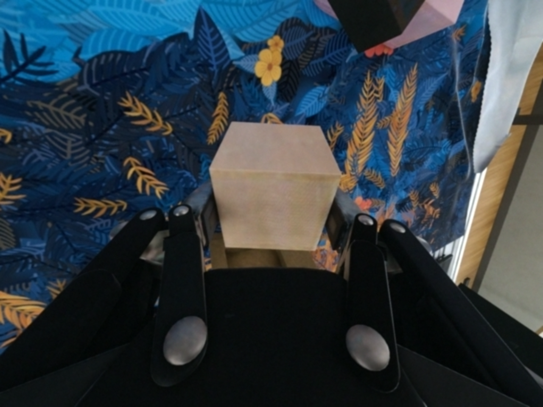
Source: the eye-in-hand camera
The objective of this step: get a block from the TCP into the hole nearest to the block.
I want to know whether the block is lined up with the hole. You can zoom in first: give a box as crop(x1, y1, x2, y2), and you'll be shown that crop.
crop(110, 97, 420, 407)
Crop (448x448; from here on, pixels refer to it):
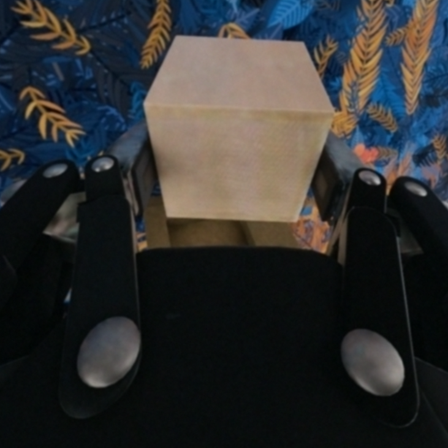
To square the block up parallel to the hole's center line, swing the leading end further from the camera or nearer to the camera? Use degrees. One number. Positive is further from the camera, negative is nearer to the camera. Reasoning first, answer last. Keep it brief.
Leading end at (233, 173)
50 mm back along its center line: (238, 89)
If it were straight, that would be at (253, 92)
The difference has a component of 0.8 px further from the camera
At about 1.29 px/mm, that's 0.8 / 1.29 = 0.6 mm
Its back end leans asin(0.6 / 50) = 1° that way, so its leading end points nearer to the camera
=> 1
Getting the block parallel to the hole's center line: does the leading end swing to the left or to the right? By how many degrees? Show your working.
Leading end at (233, 173)
50 mm back along its center line: (238, 89)
If it were straight, that would be at (253, 92)
The difference has a component of 15.0 px to the left
At about 2.46 px/mm, that's 15.0 / 2.46 = 6.1 mm
Its back end leans asin(6.1 / 50) = 7° that way, so its leading end points to the right
=> Left, 7°
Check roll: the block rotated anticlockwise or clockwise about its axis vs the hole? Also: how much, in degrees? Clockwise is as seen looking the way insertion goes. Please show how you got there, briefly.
Across its leading end, its midline runs from (177, 171) to (288, 175)
Matched to the hole, that would run from (177, 185) to (283, 162)
So it's rolled about 20° clockwise
=> Clockwise, 20°
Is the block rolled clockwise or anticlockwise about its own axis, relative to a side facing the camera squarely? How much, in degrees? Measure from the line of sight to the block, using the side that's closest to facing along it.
Anticlockwise, 1°
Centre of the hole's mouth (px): (214, 246)
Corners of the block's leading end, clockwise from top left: (185, 136), (282, 140), (297, 222), (166, 217)
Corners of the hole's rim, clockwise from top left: (165, 219), (239, 205), (268, 276), (180, 302)
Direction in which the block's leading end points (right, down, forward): [-0.04, 0.74, 0.68]
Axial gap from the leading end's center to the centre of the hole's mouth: 81.8 mm
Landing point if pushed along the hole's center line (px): (215, 246)
